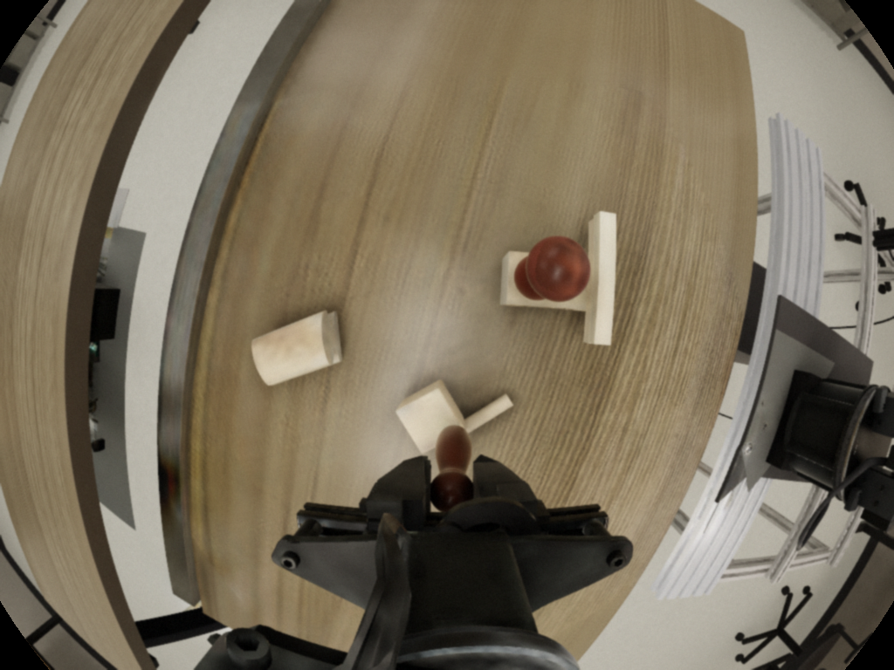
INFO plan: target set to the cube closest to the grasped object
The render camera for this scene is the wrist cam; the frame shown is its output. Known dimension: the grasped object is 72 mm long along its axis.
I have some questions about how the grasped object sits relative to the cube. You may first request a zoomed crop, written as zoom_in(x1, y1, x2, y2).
zoom_in(360, 340, 560, 540)
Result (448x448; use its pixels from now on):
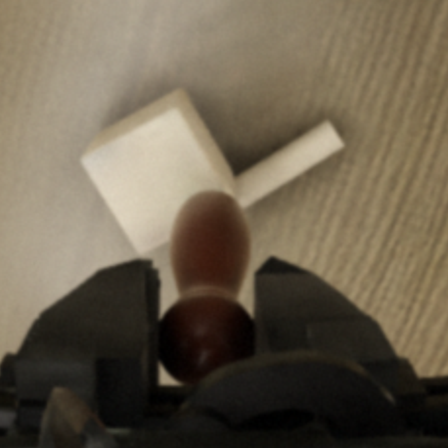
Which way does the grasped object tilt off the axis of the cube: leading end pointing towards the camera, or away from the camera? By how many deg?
1° away
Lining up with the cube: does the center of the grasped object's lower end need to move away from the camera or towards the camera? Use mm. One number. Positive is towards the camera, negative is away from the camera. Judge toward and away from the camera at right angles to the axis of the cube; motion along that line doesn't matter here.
7
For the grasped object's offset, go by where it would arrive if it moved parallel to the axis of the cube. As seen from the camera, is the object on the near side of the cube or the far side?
far
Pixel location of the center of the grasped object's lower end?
[211, 221]
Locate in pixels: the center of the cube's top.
[157, 184]
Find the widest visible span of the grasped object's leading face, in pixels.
70
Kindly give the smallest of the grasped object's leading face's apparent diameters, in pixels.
64
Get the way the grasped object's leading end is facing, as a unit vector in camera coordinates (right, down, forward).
[0.03, -0.06, 1.00]
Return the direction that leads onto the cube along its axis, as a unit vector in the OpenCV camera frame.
[0.03, -0.07, 1.00]
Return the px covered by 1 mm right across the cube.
4.0
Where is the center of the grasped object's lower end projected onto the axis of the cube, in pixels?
[156, 188]
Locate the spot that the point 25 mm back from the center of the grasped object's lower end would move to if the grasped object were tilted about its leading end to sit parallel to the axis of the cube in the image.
[210, 260]
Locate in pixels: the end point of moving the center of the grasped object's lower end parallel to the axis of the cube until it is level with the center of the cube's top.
[211, 217]
